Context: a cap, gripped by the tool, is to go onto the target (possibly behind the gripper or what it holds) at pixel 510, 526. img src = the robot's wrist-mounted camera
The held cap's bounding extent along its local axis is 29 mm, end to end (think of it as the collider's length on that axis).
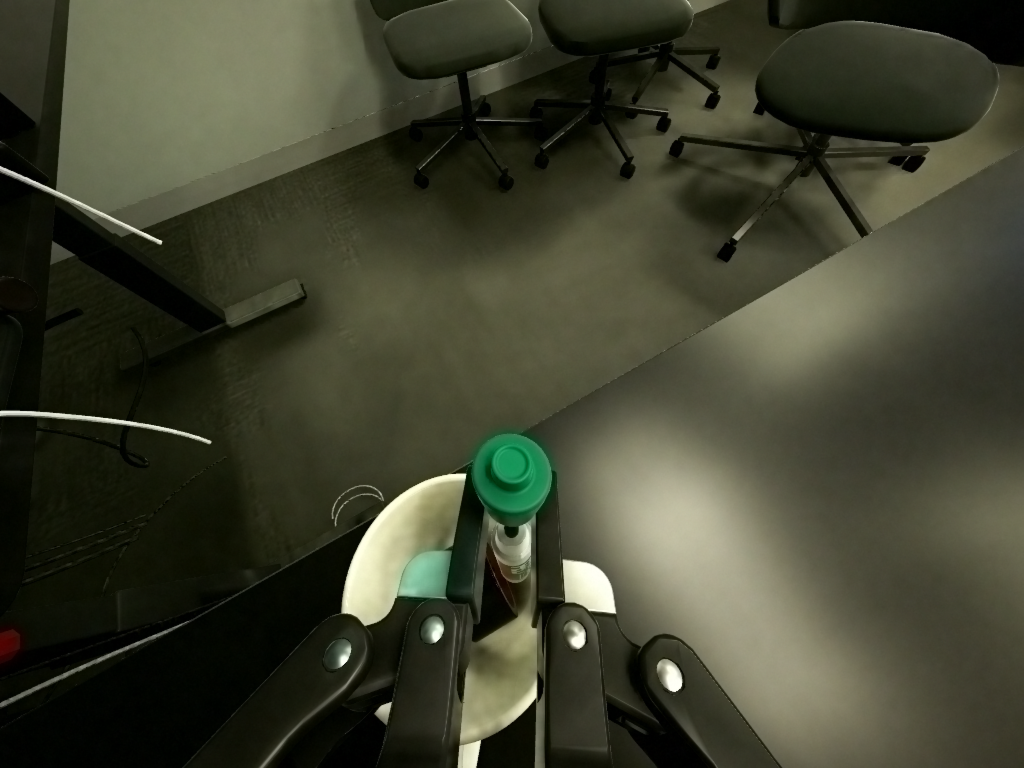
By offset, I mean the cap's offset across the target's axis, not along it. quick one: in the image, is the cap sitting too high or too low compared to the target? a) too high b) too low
a
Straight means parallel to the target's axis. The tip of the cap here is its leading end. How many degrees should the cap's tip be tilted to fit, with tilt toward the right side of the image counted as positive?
4.6°
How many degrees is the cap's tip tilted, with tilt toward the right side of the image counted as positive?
-4.6°
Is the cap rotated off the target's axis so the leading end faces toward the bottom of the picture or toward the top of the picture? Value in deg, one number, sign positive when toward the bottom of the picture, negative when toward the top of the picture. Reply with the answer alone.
7.3
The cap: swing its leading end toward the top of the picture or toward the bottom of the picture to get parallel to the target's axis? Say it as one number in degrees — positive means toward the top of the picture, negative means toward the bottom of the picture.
7.3
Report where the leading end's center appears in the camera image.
(510, 496)
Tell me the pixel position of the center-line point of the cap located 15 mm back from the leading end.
(511, 479)
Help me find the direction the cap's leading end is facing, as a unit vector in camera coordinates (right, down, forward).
[-0.01, 0.55, 0.83]
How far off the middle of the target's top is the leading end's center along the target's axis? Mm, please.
Unclear when looking along the axis: about 20 to 34 mm. A look from the side would settle it.
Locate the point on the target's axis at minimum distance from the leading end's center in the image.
(503, 520)
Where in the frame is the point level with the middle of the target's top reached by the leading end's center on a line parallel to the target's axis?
(516, 507)
